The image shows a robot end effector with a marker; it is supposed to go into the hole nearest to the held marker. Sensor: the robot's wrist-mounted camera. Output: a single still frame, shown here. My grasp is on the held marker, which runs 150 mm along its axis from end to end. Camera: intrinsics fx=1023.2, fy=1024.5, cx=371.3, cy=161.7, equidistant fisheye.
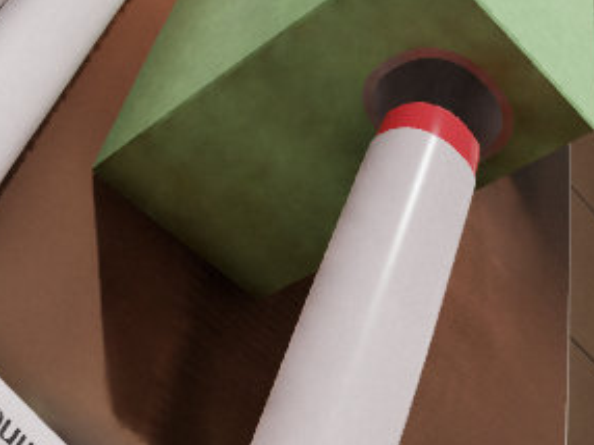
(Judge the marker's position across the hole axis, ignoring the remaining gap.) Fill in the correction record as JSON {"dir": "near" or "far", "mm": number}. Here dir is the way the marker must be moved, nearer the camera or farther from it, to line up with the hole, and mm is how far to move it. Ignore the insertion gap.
{"dir": "far", "mm": 1.6}

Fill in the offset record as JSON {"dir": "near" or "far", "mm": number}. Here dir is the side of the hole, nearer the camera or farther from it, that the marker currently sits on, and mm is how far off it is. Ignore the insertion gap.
{"dir": "near", "mm": 1.6}

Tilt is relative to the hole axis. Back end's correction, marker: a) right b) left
a

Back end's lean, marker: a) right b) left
b

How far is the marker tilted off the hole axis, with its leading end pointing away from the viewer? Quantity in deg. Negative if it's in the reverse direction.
-10
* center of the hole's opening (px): [438, 111]
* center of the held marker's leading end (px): [433, 134]
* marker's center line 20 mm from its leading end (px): [392, 252]
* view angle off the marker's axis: 52 deg
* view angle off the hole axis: 41 deg
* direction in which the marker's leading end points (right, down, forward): [0.29, -0.77, 0.57]
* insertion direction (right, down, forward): [0.15, -0.69, 0.71]
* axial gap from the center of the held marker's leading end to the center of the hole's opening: 6.8 mm
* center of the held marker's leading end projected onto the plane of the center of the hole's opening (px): [438, 102]
